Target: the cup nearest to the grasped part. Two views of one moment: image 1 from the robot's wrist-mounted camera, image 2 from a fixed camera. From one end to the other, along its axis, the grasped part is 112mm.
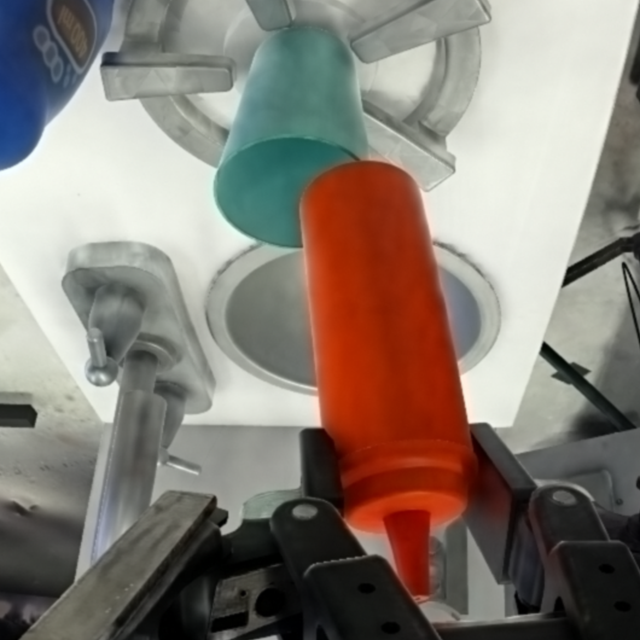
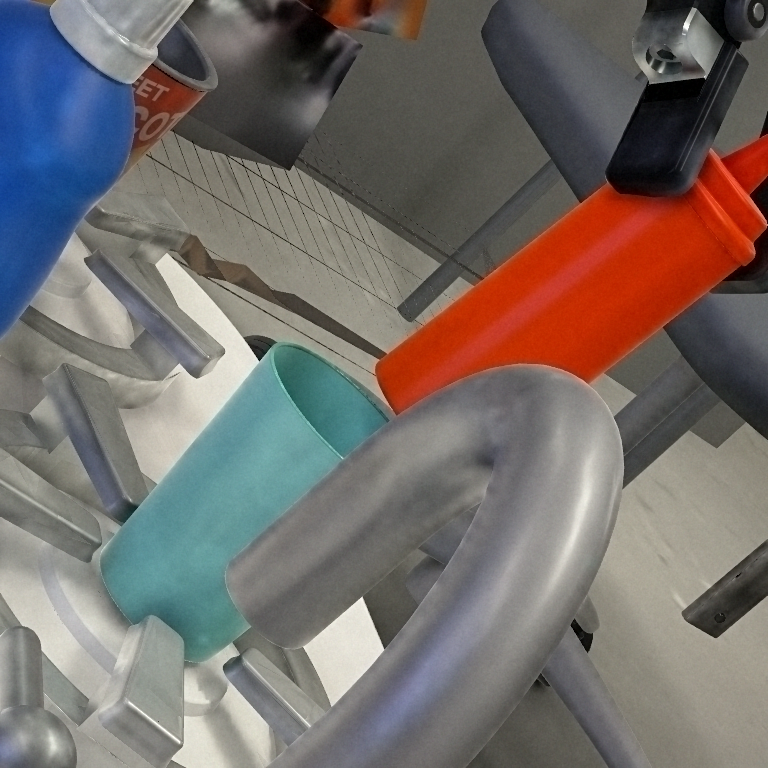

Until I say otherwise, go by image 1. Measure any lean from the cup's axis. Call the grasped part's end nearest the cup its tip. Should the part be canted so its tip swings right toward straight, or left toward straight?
Right

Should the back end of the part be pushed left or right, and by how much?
Left, 7°

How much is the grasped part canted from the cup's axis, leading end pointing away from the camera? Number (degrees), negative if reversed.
0

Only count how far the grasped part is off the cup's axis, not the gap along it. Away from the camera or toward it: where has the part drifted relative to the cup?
Toward it

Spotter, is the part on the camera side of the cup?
Yes
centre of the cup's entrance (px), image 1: [294, 196]
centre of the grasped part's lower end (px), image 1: [360, 202]
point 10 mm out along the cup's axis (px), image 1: [292, 220]
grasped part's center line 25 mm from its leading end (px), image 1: [371, 270]
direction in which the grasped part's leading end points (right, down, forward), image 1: [-0.05, -0.87, 0.49]
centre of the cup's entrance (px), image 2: [347, 418]
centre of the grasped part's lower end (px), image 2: [419, 422]
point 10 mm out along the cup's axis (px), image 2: [377, 390]
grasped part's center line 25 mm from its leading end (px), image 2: [501, 358]
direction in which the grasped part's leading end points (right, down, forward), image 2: [-0.77, 0.60, 0.22]
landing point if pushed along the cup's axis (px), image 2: [398, 442]
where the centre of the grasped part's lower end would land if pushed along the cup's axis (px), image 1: [360, 185]

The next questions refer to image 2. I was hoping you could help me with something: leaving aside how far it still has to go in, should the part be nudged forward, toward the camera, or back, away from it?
forward

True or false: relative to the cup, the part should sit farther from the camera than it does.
False
